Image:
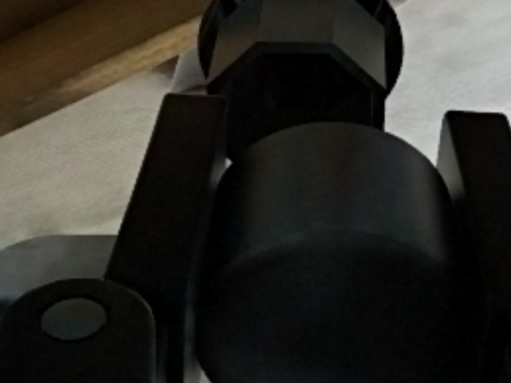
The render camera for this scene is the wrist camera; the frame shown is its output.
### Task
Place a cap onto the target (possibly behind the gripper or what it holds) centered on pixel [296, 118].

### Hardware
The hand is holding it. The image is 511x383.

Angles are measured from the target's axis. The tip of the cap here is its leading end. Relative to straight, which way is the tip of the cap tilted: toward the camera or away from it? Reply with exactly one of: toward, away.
away
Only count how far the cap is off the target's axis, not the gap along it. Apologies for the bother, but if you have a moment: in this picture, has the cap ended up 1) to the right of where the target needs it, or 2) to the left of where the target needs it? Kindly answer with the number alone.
1
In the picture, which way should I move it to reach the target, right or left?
left
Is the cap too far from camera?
Yes
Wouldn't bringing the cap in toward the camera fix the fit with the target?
Yes
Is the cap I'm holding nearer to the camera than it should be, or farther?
It's farther than it should be.
